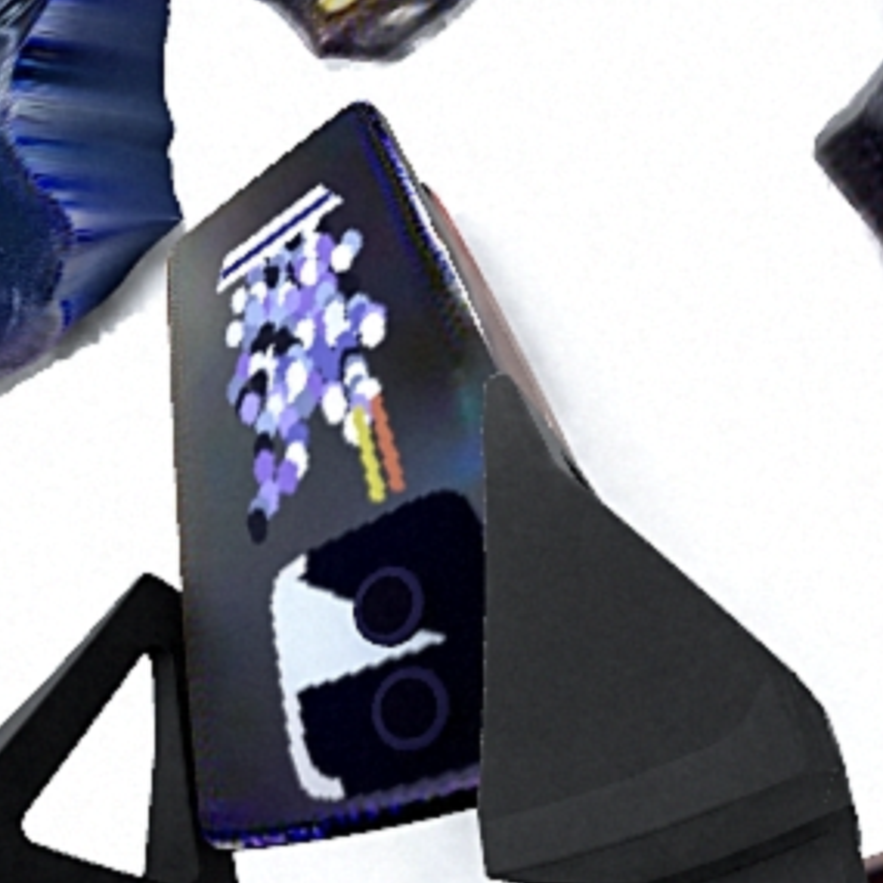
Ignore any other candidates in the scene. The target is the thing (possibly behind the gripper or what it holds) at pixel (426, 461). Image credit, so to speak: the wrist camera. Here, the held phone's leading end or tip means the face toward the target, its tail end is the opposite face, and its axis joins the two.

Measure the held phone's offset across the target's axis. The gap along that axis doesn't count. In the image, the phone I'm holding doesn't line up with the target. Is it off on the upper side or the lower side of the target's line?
upper
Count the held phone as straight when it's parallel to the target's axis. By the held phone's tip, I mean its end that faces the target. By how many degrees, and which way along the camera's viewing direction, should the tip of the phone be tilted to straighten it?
9° away from the camera
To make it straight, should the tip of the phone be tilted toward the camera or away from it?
The tip should be tilted 9° away from the camera.
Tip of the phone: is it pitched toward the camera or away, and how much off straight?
Toward, 9°
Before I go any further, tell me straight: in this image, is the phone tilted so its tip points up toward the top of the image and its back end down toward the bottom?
No
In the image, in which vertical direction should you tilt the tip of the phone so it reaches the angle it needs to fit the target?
Up
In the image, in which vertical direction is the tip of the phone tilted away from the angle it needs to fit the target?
Down
